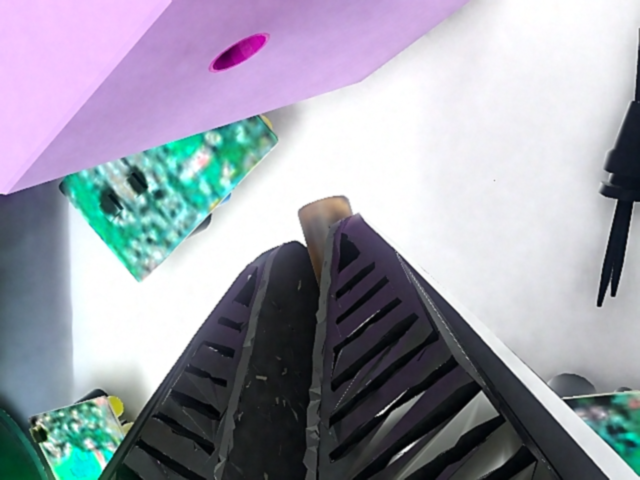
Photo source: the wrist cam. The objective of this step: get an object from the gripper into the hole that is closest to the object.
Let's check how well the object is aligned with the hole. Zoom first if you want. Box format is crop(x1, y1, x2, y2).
crop(80, 0, 380, 300)
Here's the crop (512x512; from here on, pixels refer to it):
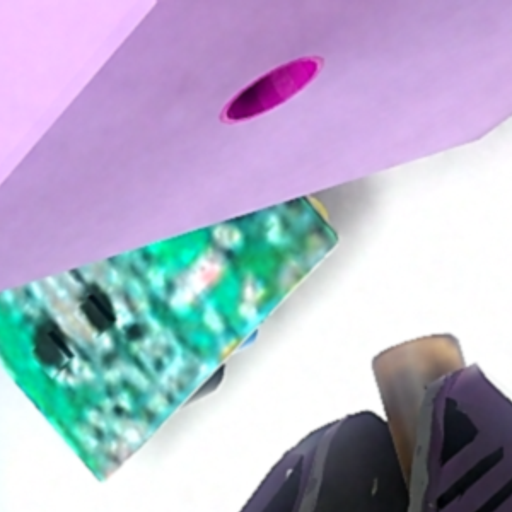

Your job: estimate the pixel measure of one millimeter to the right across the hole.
14.2

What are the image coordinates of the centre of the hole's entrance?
[272, 90]

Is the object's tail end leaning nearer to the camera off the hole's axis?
Yes

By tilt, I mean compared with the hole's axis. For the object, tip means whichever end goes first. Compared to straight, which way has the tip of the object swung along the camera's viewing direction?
Away from the camera

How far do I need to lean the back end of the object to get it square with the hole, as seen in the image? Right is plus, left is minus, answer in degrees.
13°

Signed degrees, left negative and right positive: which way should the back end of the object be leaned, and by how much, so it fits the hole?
+13°

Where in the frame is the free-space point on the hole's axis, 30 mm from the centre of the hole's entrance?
[485, 458]

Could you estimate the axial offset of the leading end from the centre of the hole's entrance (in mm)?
20.6

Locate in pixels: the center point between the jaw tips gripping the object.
[430, 412]

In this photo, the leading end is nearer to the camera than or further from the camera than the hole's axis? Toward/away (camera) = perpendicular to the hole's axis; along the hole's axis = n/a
Further

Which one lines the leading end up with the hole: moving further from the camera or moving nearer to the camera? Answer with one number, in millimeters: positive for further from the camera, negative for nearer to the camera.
-2.2

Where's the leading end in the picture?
[413, 348]

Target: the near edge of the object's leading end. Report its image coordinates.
[410, 339]
